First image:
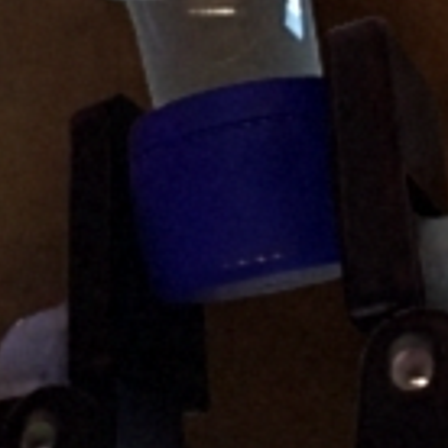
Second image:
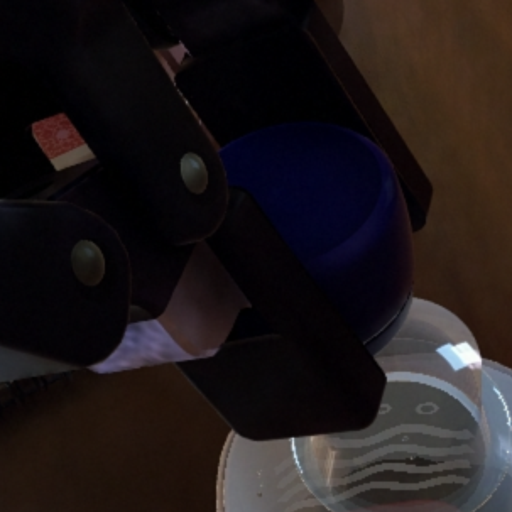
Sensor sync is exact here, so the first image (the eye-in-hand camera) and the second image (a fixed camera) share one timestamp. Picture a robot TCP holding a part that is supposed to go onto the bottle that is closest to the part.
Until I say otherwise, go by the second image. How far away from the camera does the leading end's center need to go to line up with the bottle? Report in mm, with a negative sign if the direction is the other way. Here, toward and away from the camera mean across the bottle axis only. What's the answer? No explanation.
-8.9

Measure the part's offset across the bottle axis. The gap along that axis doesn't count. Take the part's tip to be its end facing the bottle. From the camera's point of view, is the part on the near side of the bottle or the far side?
The far side.

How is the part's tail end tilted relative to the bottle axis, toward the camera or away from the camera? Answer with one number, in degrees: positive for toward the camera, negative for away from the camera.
-4

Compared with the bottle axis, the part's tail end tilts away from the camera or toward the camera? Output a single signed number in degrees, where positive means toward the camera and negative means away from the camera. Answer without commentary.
-4

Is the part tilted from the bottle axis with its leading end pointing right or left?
Right

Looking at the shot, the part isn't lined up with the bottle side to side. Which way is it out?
Left

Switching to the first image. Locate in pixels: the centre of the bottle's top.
[238, 92]

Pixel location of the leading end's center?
[242, 110]

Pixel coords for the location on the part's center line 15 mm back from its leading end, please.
[265, 228]

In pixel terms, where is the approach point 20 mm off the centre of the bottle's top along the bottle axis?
[266, 238]

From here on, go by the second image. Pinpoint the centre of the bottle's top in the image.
[396, 363]

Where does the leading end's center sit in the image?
[311, 301]

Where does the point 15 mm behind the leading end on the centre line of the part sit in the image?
[290, 229]

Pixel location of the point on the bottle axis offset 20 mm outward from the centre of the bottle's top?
[393, 274]

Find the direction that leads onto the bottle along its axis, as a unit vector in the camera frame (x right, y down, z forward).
[0.18, 0.57, 0.80]

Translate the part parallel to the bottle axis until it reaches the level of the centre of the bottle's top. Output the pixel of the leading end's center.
[313, 317]

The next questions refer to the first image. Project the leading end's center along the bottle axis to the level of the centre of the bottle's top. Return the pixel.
[236, 79]

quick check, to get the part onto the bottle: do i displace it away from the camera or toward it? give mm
away from the camera, 14.0 mm

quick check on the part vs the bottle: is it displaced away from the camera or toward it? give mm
toward the camera, 14.0 mm
